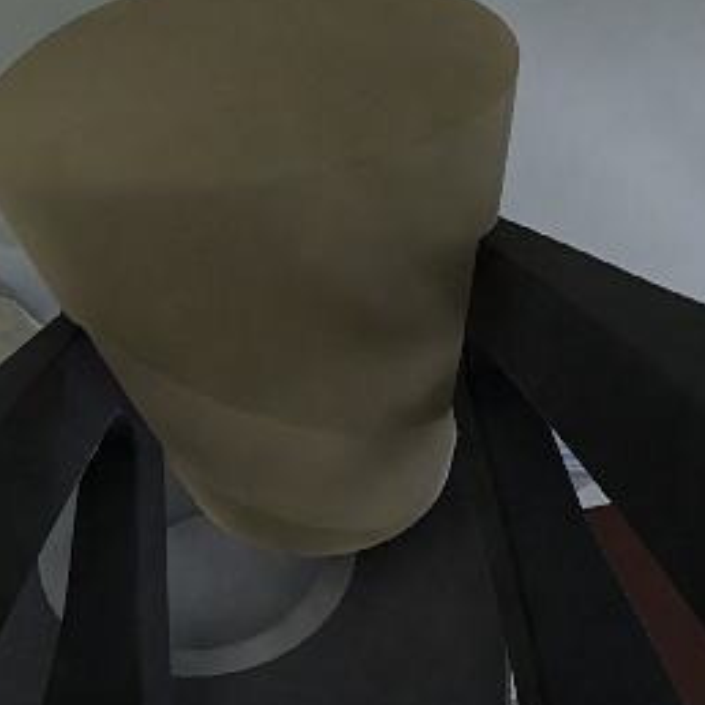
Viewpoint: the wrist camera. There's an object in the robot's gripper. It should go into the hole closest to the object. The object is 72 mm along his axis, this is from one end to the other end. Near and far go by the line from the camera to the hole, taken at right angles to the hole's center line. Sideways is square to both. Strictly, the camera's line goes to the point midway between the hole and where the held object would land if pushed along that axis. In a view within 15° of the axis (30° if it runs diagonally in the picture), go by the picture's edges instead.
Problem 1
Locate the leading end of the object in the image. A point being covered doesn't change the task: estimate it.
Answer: (317,457)
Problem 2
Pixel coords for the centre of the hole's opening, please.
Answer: (187,543)
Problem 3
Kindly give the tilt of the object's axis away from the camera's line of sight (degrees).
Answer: 25
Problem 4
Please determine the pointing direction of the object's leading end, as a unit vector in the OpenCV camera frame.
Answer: [0.11, 0.53, 0.84]
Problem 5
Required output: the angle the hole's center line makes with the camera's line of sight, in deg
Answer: 22
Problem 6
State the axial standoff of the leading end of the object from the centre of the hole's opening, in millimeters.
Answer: 3.9
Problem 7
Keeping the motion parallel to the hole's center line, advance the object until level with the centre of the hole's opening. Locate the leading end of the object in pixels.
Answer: (319,467)
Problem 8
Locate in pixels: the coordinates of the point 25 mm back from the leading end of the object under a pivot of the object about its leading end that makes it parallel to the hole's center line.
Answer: (304,379)
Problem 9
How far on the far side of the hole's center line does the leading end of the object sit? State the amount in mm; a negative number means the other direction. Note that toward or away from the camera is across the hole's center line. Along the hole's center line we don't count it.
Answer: 2.4
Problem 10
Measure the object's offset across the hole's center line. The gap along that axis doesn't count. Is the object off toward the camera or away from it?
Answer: away
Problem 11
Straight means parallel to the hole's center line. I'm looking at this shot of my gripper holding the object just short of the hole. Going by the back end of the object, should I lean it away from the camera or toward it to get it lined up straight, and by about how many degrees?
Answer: Toward the camera, 2°
